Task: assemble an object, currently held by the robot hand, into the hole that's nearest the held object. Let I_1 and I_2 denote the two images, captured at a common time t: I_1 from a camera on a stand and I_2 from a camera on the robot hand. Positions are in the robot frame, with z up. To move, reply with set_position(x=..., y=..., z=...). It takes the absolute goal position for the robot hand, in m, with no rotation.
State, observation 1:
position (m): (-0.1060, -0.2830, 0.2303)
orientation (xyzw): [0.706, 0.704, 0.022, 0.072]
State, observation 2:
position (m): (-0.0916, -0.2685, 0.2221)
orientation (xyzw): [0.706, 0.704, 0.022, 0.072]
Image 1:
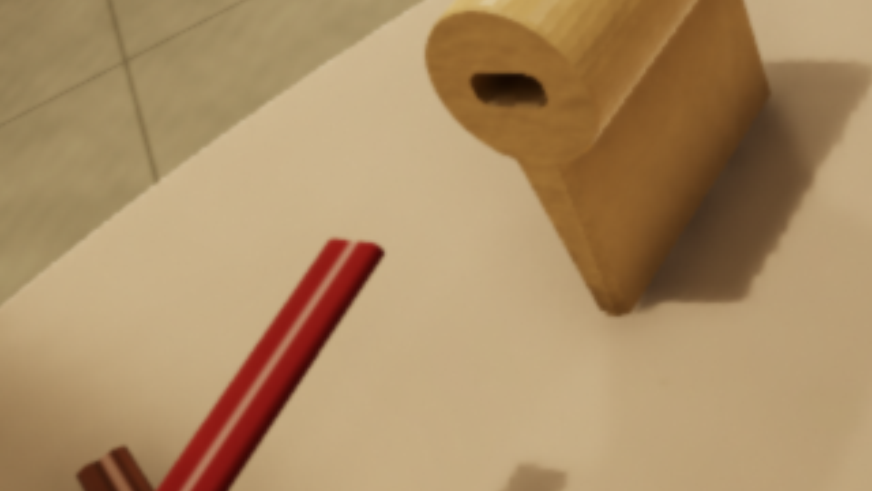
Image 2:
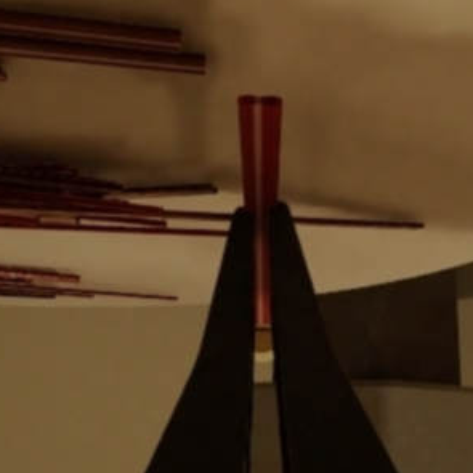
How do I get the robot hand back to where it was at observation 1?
set_position(x=-0.1060, y=-0.2830, z=0.2303)

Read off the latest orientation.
[0.706, 0.704, 0.022, 0.072]
